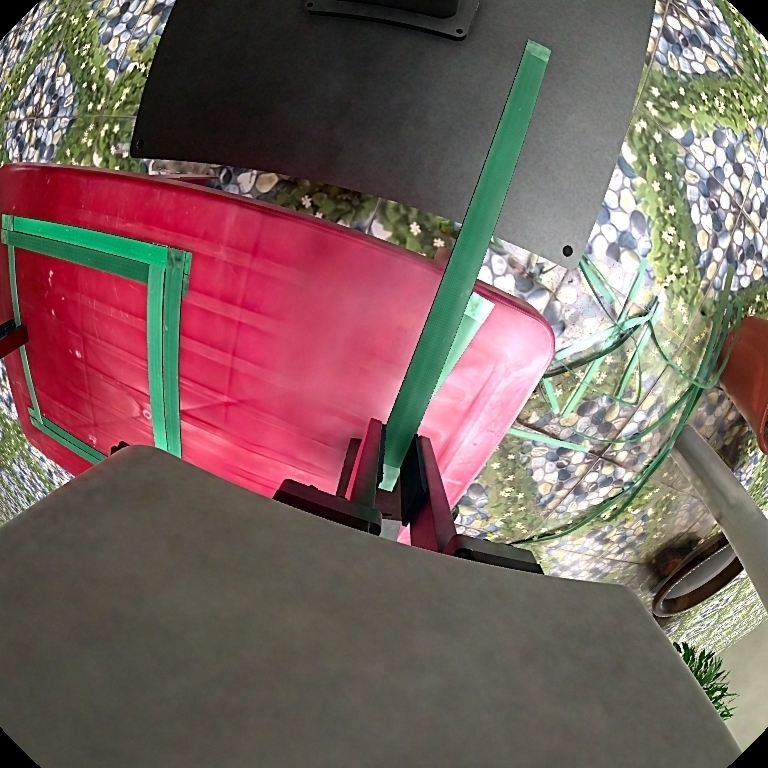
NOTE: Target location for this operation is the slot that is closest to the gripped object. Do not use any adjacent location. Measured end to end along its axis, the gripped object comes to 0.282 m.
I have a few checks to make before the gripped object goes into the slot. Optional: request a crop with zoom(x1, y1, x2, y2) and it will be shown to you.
zoom(300, 360, 510, 570)
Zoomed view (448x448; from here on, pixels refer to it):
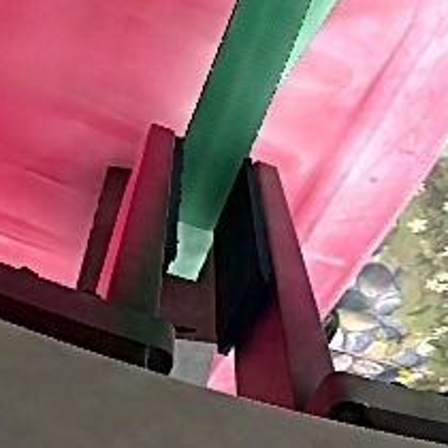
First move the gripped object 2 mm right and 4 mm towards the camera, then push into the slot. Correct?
No. That move goes the wrong way. Tilt the gripped object's tail end 13 degrees left and 18 degrees towards the camera, pivoting on its leading end. Move the gripped object 2 mm right and 4 mm away from the camera. Then push it straight in.
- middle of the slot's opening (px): x=166, y=327
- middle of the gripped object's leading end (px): x=166, y=271
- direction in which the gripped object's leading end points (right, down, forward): [-0.35, 0.92, 0.18]
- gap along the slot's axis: 26 mm
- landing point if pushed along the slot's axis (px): x=156, y=336
